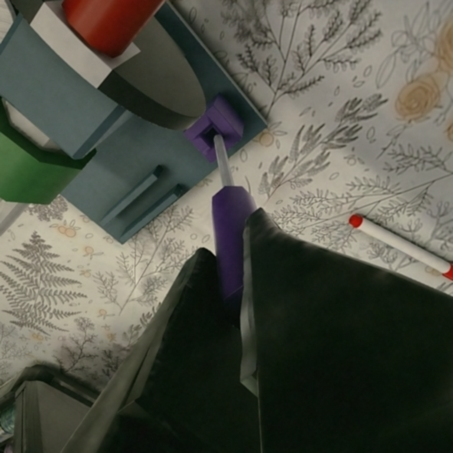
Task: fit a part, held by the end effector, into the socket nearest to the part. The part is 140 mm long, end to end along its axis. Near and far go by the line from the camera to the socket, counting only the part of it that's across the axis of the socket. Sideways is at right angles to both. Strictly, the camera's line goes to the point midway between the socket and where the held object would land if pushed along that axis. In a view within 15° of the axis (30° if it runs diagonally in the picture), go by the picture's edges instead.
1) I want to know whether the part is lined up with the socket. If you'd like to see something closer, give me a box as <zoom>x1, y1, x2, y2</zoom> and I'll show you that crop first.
<zoom>170, 90, 270, 190</zoom>
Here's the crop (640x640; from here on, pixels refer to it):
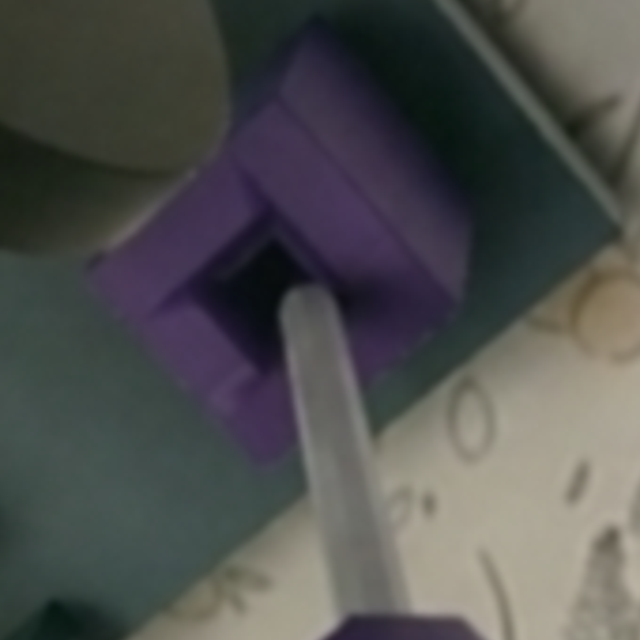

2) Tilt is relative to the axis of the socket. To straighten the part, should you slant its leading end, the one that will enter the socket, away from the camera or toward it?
toward

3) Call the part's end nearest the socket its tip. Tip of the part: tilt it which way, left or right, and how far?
9° to the right

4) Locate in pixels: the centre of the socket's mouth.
(270, 293)

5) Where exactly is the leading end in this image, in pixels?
(307, 304)

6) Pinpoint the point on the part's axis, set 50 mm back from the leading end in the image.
(350, 509)

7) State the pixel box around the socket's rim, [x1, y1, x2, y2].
[188, 209, 352, 373]

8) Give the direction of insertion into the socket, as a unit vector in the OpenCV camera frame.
[0.09, -0.55, 0.83]

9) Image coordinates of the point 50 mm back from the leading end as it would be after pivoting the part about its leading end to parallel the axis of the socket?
(234, 524)

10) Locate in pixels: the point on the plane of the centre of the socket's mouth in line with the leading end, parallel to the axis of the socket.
(309, 298)
